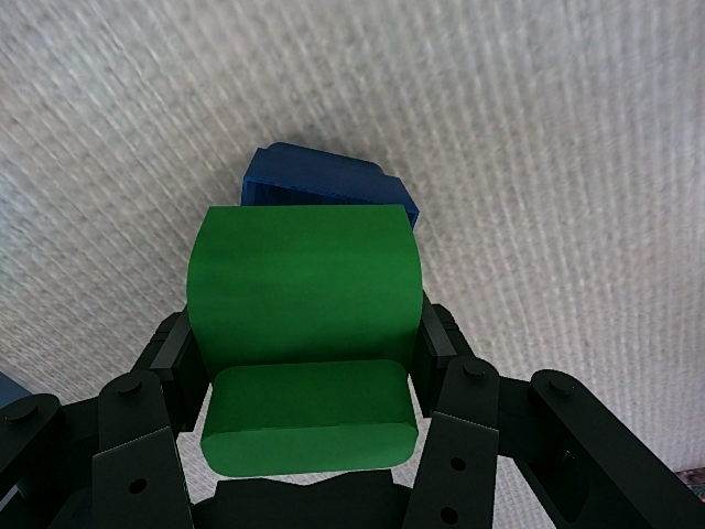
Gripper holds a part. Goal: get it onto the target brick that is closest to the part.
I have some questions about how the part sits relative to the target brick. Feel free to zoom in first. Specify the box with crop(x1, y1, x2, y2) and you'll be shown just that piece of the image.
crop(150, 80, 530, 460)
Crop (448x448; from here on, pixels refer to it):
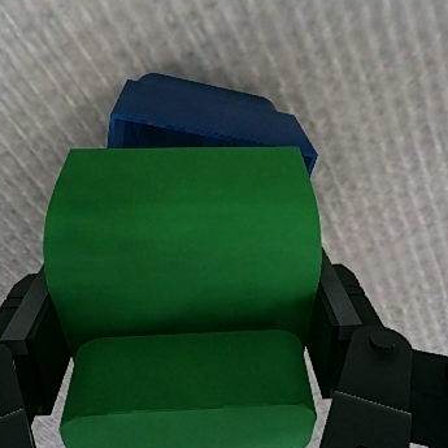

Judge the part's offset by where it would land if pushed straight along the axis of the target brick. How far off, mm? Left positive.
2.5 mm

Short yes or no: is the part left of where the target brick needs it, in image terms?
Yes

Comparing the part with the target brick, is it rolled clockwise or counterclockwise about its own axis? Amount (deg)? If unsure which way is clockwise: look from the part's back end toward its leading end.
13° counterclockwise

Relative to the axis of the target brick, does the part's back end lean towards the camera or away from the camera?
away

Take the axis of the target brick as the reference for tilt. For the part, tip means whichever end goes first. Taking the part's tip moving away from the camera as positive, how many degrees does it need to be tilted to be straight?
8°

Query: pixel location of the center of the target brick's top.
(198, 223)

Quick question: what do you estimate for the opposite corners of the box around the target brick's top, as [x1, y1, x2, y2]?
[92, 112, 318, 306]

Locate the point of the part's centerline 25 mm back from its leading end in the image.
(190, 293)

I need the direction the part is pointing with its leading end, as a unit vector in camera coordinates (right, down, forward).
[-0.08, -0.63, 0.77]

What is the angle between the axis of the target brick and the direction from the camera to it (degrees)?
32

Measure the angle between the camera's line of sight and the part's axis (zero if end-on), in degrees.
41

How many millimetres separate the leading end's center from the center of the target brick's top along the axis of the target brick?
5.8 mm

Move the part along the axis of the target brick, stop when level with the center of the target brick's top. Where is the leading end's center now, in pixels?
(190, 224)

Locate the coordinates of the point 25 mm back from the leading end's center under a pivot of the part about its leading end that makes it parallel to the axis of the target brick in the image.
(190, 284)

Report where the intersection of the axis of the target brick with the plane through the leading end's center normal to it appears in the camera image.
(198, 233)

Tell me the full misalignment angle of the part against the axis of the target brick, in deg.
8
